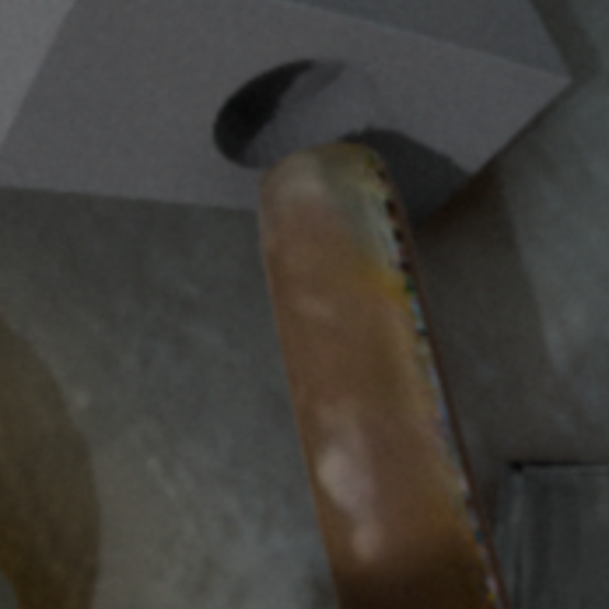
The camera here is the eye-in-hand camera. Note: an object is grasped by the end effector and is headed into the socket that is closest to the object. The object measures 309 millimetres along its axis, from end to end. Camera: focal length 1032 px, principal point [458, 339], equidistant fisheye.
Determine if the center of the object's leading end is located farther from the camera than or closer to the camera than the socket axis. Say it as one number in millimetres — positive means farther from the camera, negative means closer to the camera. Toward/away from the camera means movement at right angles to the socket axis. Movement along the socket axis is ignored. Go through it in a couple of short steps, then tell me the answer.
Leading end at [319, 171], socket at [297, 117]
Gap along the axis ≈ 6.8 mm
Pushed straight in, it lands at [310, 143]
Its miss has a component of 28.8 px farther from the camera
Scale that way ≈ 3.03 px/mm
Offset = 28.8 / 3.03 = 9.5 mm
Answer: 9.5

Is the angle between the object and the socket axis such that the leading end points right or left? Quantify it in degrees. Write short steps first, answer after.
Leading end at [319, 171]
50 mm back along its center line: [380, 414]
If it were straight, that would be at [401, 404]
The difference has a component of 23.5 px left
At about 5.82 px/mm, that's 23.5 / 5.82 = 4.0 mm
Its rear end leans asin(4.0 / 50) = 5° that way, so its leading end points right
Answer: 5 deg right

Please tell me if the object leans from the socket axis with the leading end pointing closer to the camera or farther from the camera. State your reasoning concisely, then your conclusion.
Leading end at [319, 171]
50 mm back along its center line: [380, 414]
If it were straight, that would be at [401, 404]
The difference has a component of 3.8 px farther from the camera
At about 1.94 px/mm, that's 3.8 / 1.94 = 2.0 mm
Its rear end leans asin(2.0 / 50) = 2° that way, so its leading end points closer to the camera
Answer: closer

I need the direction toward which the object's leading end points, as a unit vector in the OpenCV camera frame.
[-0.26, -0.90, 0.34]

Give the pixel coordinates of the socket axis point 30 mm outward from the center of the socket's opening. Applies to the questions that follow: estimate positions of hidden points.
[342, 250]
